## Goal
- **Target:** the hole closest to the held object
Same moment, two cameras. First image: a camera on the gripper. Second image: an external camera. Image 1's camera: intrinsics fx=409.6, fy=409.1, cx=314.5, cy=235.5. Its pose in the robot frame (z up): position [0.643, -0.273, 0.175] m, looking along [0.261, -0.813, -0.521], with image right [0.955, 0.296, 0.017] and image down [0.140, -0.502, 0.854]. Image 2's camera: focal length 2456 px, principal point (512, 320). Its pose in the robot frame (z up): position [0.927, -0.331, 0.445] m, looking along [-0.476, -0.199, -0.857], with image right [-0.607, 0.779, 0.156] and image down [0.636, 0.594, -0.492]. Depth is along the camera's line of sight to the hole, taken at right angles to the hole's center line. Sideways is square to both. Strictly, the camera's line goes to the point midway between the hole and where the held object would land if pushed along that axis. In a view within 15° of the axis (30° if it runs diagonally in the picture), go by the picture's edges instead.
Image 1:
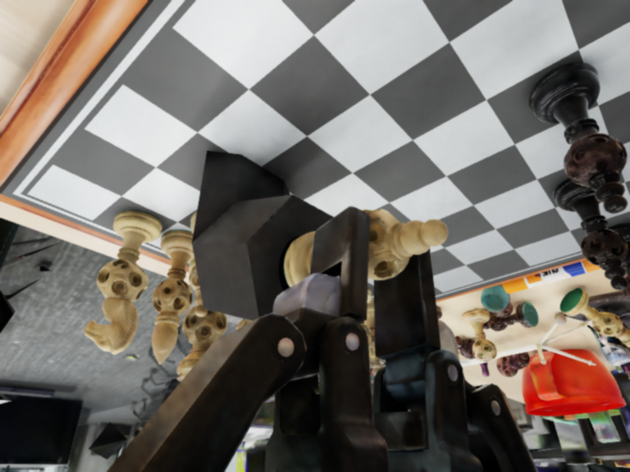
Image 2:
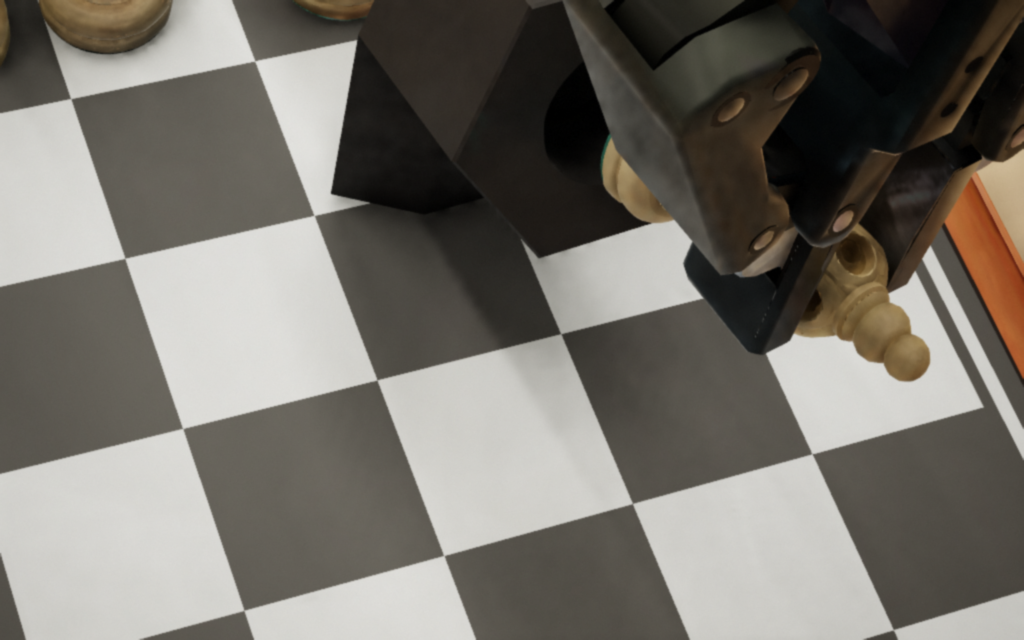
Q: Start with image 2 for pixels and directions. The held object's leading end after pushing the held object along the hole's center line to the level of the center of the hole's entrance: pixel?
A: (635, 103)
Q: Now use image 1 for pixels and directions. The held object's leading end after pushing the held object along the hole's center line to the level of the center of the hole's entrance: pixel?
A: (297, 267)
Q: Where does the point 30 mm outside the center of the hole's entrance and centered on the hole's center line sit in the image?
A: (356, 270)
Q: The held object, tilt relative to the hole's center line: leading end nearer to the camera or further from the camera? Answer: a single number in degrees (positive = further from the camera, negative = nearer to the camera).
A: 11
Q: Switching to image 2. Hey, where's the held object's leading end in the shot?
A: (658, 131)
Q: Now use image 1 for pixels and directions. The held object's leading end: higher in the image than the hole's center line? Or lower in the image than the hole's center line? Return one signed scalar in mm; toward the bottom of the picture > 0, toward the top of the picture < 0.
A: 0.3
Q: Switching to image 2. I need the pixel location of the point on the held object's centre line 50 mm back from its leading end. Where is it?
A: (852, 306)
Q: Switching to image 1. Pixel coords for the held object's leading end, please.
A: (312, 268)
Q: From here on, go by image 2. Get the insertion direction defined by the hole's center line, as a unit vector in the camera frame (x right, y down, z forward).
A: [-0.41, -0.58, 0.71]
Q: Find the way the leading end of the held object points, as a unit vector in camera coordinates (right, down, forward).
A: [-0.60, -0.61, 0.51]
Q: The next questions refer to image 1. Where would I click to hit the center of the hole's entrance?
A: (304, 266)
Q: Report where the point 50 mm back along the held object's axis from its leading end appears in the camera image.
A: (397, 240)
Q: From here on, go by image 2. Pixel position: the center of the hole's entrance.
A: (616, 114)
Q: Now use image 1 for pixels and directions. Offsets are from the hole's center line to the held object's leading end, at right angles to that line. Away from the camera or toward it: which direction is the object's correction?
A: Away from the camera.
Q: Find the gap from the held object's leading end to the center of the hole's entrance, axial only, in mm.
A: 9.2 mm
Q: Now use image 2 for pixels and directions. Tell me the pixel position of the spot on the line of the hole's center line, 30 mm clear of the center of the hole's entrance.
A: (695, 207)
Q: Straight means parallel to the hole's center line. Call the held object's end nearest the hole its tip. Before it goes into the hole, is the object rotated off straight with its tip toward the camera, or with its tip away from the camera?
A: It's rotated with its tip toward the camera.
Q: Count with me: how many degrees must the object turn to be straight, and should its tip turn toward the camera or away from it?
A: 15 degrees, away from the camera.
